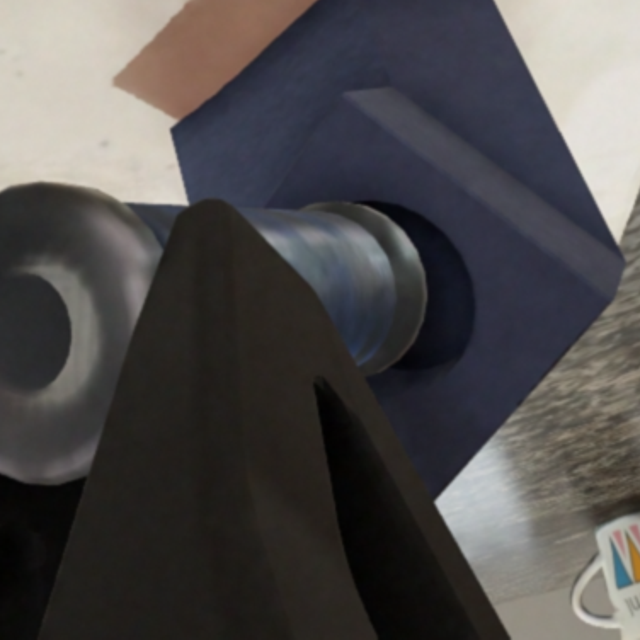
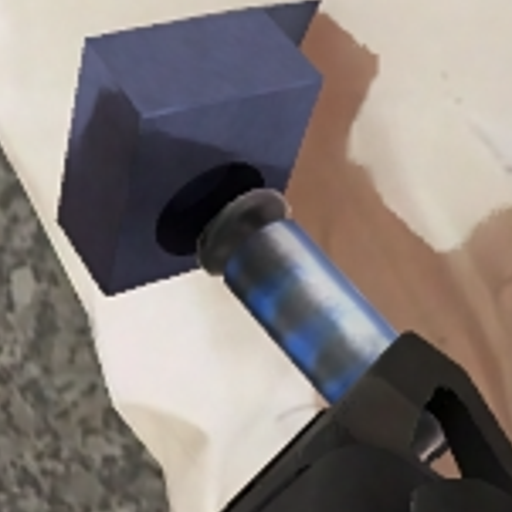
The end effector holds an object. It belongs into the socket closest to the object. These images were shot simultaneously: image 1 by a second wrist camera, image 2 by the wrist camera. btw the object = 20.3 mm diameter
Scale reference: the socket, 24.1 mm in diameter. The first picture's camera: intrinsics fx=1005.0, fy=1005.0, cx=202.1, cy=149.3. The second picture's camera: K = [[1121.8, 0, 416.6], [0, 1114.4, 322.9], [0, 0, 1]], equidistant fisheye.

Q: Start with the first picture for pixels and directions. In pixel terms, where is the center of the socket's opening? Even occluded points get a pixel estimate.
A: (373, 299)
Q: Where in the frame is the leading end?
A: (344, 289)
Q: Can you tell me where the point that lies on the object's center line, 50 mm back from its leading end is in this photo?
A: (95, 322)
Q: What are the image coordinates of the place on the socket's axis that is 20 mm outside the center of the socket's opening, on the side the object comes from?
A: (318, 341)
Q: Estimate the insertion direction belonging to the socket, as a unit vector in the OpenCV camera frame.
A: [0.44, -0.09, 0.89]
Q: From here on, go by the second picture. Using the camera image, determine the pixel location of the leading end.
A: (235, 224)
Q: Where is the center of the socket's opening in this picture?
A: (210, 210)
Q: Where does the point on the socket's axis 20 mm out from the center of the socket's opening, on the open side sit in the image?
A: (264, 282)
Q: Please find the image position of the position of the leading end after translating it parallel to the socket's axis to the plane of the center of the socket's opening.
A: (223, 208)
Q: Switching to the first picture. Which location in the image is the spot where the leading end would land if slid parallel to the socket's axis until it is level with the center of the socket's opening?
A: (356, 281)
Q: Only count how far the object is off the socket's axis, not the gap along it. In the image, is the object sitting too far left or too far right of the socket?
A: Left
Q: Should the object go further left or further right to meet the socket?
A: right
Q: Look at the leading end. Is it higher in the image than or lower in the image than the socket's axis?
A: Higher
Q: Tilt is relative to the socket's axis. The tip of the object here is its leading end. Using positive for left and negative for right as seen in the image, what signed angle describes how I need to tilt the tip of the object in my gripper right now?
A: 4°
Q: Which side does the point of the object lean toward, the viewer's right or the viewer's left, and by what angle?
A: The viewer's right, 4°
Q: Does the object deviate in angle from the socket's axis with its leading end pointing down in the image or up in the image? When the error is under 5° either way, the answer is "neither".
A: Down
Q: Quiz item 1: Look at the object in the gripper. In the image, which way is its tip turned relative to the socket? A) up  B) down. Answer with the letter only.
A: B
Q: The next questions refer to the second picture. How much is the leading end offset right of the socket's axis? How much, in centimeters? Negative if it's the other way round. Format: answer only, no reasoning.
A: 0.22
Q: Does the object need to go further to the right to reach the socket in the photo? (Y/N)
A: N
